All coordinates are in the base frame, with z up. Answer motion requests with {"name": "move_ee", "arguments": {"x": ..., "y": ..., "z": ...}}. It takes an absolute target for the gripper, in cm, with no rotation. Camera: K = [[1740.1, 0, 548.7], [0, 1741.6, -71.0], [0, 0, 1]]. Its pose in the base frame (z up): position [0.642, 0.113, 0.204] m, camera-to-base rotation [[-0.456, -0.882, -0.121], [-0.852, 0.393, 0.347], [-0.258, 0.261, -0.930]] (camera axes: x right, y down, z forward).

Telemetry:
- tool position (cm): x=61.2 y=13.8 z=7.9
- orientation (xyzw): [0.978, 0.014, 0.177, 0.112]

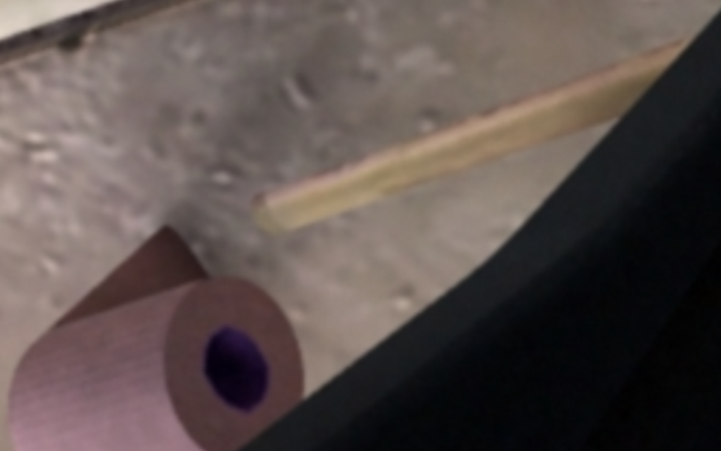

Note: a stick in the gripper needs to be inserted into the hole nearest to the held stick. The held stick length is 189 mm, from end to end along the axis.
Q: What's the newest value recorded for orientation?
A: [0.978, 0.014, 0.177, 0.112]
